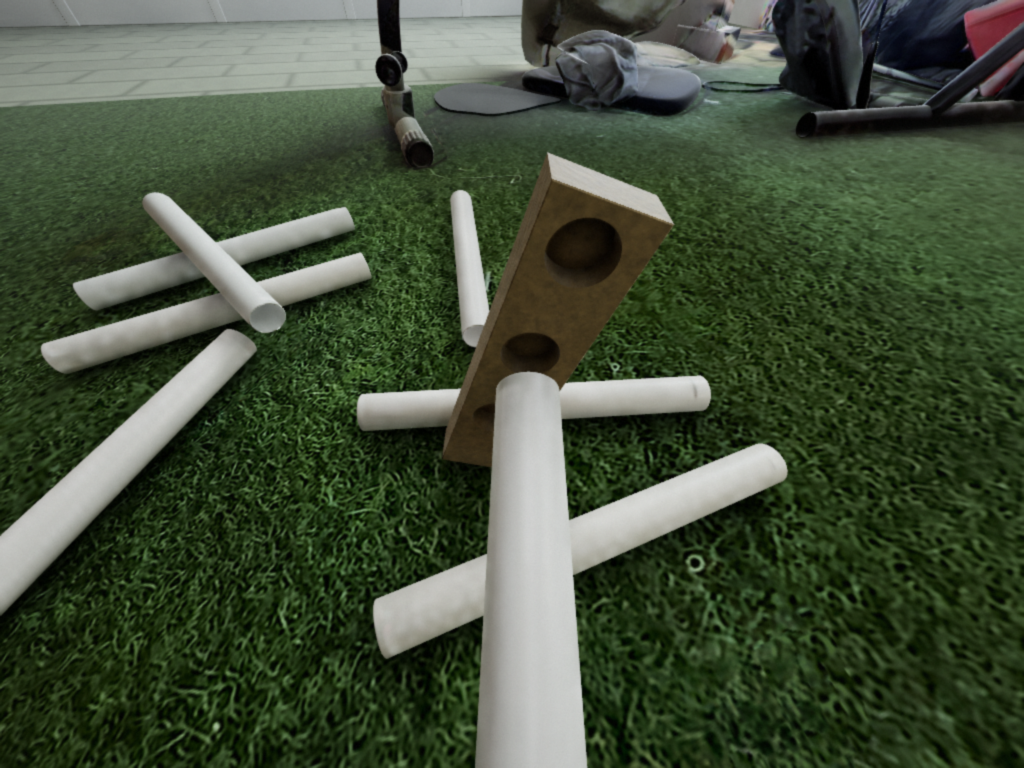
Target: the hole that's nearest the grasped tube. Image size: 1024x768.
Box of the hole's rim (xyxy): [500, 332, 560, 375]
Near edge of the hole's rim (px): (529, 332)
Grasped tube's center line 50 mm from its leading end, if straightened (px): (530, 492)
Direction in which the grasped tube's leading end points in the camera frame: [0.02, -0.79, 0.61]
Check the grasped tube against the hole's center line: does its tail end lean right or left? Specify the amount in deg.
Left, 1°
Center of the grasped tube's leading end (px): (527, 391)
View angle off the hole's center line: 45°
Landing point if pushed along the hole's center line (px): (526, 355)
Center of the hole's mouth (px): (530, 355)
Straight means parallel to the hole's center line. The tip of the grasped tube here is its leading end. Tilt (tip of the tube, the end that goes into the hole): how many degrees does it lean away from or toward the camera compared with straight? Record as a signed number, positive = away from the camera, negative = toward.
-3°
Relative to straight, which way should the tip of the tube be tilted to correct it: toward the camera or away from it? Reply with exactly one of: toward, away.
away
